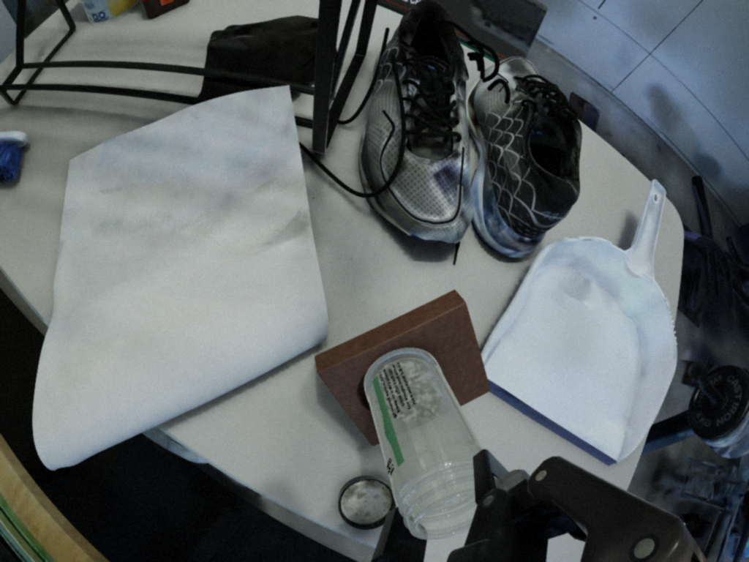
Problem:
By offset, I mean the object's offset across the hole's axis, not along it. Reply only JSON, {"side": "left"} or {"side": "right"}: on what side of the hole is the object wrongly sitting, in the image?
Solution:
{"side": "right"}
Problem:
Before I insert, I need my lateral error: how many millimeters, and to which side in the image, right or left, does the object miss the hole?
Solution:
5.9 mm, right
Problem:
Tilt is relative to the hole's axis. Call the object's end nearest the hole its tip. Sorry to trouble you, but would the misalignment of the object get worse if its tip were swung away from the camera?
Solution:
Yes
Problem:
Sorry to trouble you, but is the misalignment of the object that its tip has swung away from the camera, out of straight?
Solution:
Yes
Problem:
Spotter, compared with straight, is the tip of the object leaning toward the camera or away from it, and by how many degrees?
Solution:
Away from the camera, 2.1°
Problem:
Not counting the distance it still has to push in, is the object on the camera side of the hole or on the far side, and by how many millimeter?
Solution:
On the camera side, 7.8 mm.
